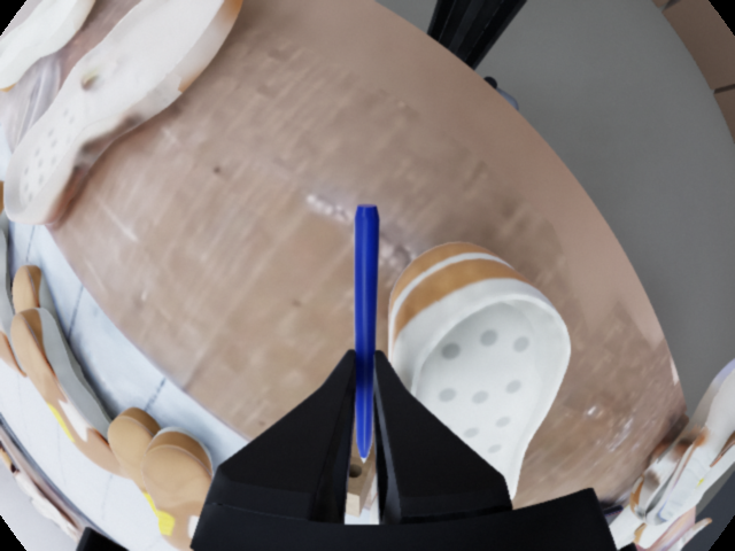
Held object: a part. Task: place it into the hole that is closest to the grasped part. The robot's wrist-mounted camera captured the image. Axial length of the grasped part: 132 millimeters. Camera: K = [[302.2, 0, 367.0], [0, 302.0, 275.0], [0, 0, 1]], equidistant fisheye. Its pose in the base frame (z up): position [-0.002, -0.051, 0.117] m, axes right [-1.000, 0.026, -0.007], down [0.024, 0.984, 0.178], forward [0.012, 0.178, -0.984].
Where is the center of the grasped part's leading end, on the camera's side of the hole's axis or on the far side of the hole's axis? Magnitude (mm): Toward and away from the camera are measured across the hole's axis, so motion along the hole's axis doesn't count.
Camera's side, 4 mm
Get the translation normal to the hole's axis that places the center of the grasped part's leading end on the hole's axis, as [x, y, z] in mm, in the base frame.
[6.0, -1.2, -3.6]
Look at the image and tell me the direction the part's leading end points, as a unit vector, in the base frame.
[0.04, 0.97, -0.22]
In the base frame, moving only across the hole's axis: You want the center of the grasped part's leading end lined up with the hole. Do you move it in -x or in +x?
+x
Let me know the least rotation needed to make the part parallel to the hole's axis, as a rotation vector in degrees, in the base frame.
[-1, 0, 0]
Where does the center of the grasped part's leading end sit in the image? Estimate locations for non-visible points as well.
(364, 462)
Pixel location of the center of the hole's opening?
(353, 470)
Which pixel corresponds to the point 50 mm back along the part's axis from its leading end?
(364, 402)
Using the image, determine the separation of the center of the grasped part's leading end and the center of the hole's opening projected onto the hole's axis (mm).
18 mm
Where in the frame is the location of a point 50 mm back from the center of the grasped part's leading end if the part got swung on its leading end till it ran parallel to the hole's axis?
(365, 403)
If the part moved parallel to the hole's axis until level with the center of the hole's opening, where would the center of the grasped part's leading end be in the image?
(363, 476)
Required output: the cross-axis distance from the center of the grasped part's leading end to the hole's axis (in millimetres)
7 mm
